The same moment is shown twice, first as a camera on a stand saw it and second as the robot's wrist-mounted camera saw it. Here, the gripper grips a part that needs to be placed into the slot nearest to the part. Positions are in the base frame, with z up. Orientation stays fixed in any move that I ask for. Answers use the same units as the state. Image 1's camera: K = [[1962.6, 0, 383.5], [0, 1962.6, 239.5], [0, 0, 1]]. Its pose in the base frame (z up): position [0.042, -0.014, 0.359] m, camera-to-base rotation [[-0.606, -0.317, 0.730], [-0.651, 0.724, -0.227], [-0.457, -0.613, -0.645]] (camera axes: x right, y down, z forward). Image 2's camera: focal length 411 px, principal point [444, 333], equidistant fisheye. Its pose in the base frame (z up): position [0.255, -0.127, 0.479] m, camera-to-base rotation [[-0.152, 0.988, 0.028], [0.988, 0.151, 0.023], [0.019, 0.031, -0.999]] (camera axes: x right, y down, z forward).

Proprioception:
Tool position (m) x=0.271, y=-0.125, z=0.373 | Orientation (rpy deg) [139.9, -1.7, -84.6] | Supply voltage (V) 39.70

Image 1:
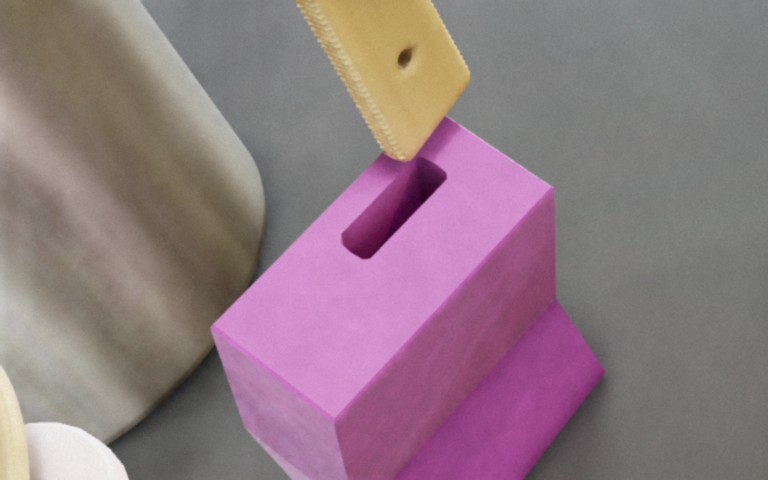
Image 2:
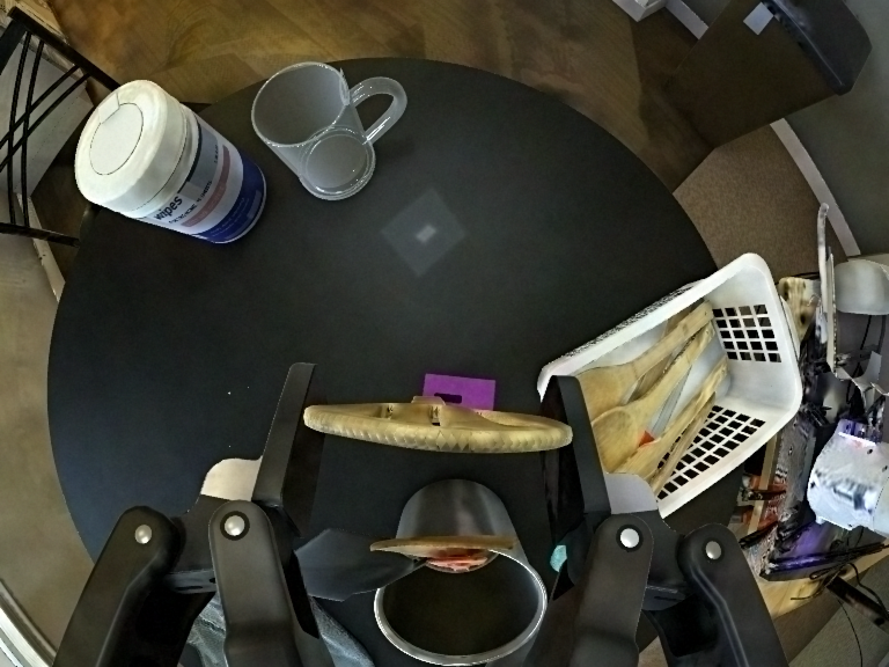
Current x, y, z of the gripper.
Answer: x=0.271, y=-0.125, z=0.373
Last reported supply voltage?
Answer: 39.70 V
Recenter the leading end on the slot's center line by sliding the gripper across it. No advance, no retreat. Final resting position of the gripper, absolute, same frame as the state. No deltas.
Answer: x=0.266, y=-0.108, z=0.373
